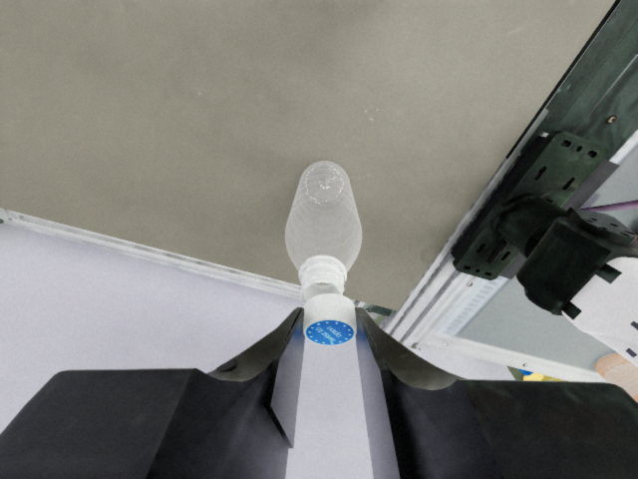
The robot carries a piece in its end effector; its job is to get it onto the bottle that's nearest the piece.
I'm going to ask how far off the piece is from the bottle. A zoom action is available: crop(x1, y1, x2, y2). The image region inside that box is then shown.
crop(280, 240, 380, 340)
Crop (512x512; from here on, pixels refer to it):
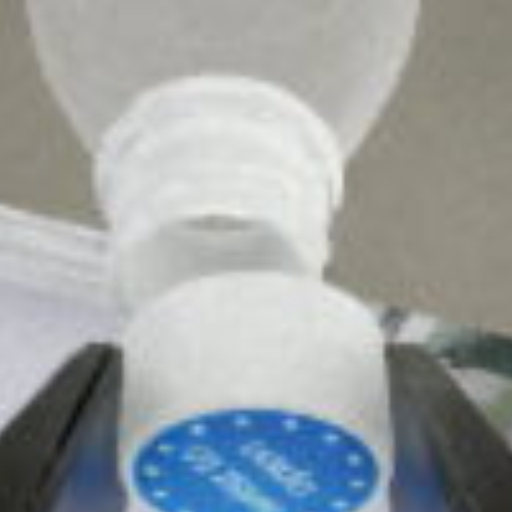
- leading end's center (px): (254, 351)
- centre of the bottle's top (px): (215, 289)
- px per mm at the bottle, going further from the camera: 6.3
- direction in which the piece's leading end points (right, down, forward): [0.02, -0.65, 0.76]
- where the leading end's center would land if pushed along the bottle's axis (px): (253, 322)
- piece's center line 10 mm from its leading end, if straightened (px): (254, 421)
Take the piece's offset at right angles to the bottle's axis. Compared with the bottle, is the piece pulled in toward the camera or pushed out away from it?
Pushed out
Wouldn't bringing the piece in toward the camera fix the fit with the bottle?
Yes
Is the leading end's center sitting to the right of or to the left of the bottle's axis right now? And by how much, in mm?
4.5 mm right
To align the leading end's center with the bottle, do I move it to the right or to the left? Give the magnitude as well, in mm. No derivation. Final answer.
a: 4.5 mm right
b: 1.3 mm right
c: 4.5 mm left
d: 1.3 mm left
c
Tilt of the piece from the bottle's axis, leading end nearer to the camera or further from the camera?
nearer
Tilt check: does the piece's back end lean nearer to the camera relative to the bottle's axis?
no
